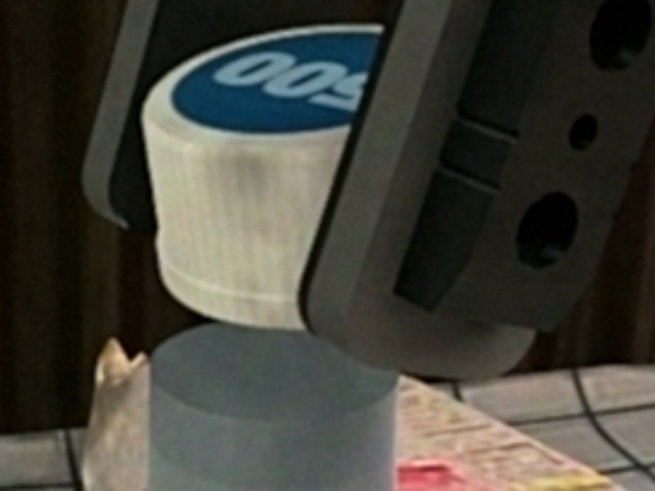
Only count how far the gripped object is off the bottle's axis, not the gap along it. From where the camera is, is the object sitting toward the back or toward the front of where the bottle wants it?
front
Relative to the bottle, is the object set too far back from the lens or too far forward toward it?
Too far forward toward the lens, 2 mm.
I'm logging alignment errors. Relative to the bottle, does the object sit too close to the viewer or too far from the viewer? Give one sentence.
It sits too close to the viewer.
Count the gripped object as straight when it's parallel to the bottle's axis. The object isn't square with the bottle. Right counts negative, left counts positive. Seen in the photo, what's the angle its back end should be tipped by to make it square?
-7°
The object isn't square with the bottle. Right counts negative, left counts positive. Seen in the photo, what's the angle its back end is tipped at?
7°
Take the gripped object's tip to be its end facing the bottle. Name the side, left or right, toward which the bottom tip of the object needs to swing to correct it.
left
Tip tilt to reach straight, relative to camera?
6° toward the camera.
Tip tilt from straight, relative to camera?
6° away from the camera.
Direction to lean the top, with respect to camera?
Away from the camera.
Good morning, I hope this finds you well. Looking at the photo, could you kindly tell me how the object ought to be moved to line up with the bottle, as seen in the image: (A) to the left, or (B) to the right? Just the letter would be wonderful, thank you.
A
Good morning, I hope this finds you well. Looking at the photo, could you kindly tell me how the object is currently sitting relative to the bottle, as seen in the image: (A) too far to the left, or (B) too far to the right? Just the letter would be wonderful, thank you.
B
